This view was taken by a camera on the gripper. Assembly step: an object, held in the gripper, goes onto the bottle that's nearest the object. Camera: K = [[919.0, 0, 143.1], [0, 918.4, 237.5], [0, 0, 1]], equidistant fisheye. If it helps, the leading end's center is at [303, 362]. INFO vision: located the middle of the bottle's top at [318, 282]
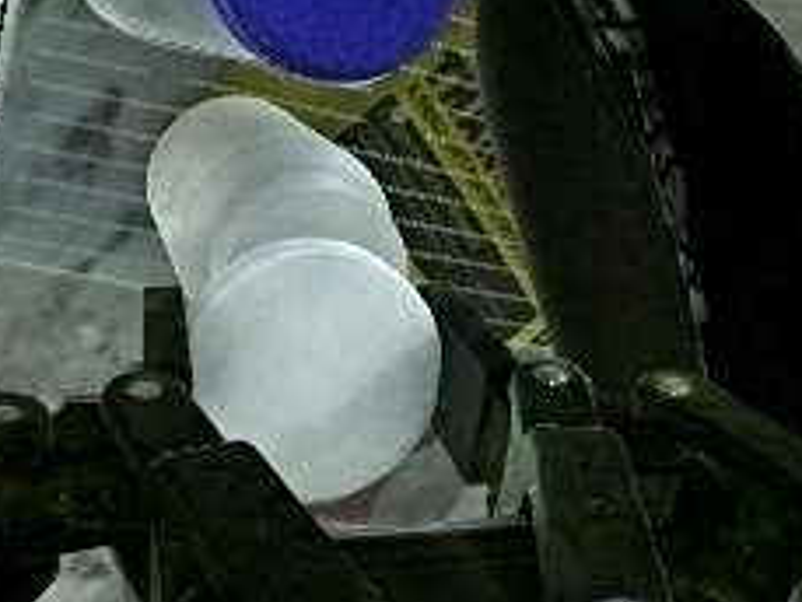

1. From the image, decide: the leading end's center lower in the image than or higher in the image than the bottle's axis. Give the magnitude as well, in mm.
4 mm lower

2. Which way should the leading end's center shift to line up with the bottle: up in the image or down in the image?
up

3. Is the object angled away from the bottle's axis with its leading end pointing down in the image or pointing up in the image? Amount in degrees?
5.8° down

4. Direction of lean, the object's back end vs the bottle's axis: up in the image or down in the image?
up

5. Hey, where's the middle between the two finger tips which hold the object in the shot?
[296, 329]

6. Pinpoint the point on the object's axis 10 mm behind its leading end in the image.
[313, 381]

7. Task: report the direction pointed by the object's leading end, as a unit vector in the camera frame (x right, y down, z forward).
[-0.02, -0.20, 0.98]

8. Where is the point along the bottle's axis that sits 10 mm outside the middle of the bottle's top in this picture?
[332, 300]

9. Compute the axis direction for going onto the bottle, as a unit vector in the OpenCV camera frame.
[-0.11, -0.30, 0.95]

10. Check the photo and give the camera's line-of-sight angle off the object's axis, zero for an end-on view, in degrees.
22.3

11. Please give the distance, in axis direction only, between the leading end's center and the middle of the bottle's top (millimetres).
28

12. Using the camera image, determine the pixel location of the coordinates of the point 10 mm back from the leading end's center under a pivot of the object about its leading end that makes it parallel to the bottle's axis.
[318, 386]

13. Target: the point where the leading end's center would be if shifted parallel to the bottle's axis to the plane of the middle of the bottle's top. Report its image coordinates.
[266, 304]
